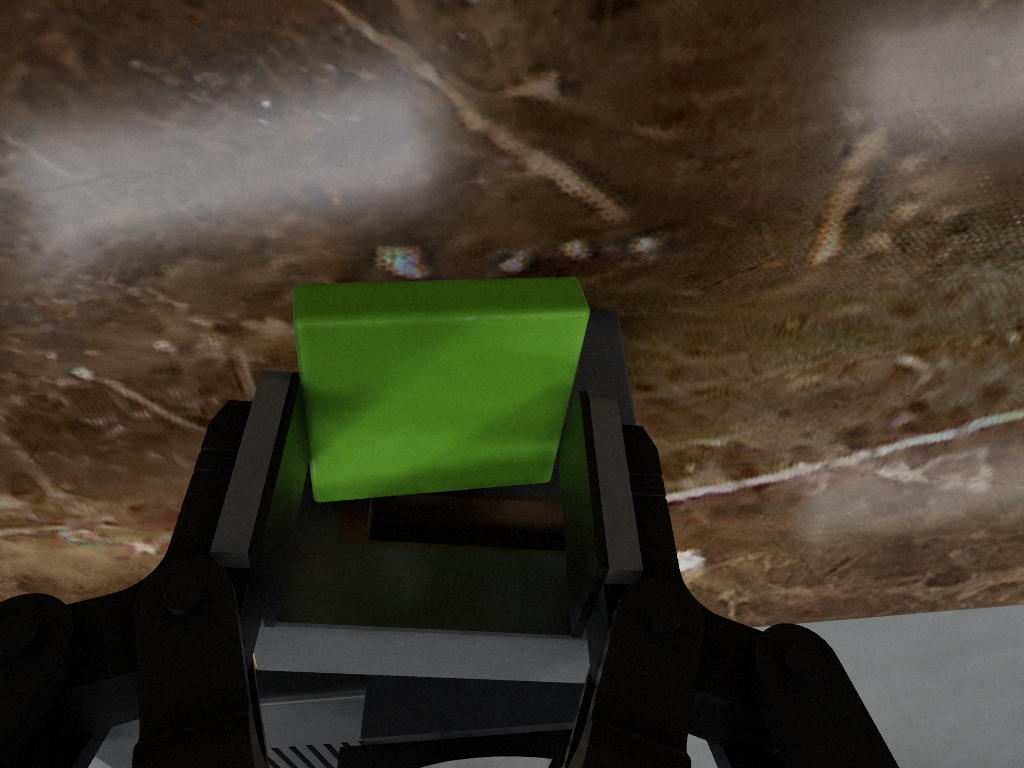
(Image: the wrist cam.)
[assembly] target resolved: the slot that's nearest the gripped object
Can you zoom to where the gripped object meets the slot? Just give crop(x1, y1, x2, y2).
crop(230, 100, 790, 660)
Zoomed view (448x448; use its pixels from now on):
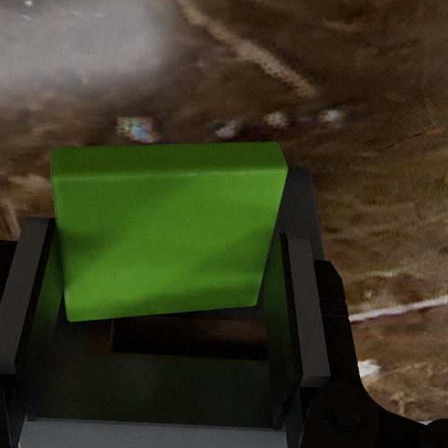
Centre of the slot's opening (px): x=208, y=337
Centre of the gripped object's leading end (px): x=162, y=300
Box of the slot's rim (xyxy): [108, 313, 305, 363]
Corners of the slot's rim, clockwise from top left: x=113, y=313, x=300, y=325, x=305, y=363, x=108, y=351
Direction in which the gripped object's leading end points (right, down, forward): [-0.12, 0.69, 0.72]
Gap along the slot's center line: 7 mm
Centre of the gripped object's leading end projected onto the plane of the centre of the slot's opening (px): x=161, y=317

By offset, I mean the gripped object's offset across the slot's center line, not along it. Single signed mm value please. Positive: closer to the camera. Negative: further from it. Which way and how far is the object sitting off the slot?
-5

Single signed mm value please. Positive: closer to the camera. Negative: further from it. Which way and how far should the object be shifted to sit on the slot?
5

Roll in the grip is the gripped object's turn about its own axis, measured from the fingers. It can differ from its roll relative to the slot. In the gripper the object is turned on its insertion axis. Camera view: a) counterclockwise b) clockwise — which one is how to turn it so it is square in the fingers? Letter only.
b

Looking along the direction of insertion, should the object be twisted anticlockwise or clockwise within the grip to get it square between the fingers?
clockwise

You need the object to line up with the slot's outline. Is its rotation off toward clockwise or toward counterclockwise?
It's off toward counterclockwise.

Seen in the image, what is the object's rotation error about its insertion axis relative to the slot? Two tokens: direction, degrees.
anticlockwise 10
